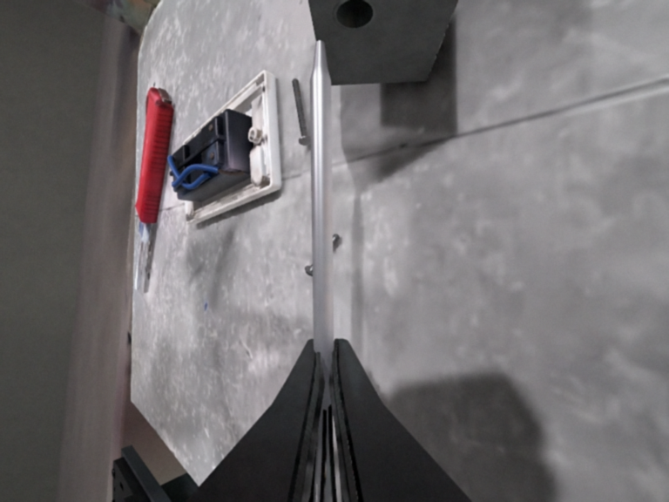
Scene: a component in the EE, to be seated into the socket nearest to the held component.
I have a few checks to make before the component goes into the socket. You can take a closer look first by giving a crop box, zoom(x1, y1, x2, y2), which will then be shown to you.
zoom(240, 0, 420, 180)
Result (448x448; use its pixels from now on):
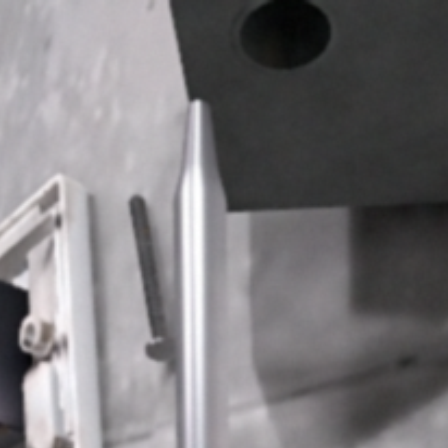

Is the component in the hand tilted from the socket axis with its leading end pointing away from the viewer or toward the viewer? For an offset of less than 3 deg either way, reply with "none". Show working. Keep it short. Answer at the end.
Leading end at [198, 107]
30 mm back along its center line: [202, 388]
If it were straight, that would be at [200, 382]
The difference has a component of 7.0 px away from the viewer
At about 3.06 px/mm, that's 7.0 / 3.06 = 2.3 mm
Its rear end leans asin(2.3 / 30) = 4° that way, so its leading end points toward the viewer
=> toward

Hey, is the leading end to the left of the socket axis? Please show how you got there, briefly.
Leading end at [198, 107], socket at [285, 36]
Gap along the axis ≈ 7.5 mm
Pushed straight in, it lands at [198, 39]
Its miss has a component of 87.1 px to the left
Scale that way ≈ 9.27 px/mm
Offset = 87.1 / 9.27 = 9.4 mm
=> yes

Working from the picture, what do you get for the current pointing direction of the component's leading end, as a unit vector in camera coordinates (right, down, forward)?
[-0.01, -1.00, -0.05]
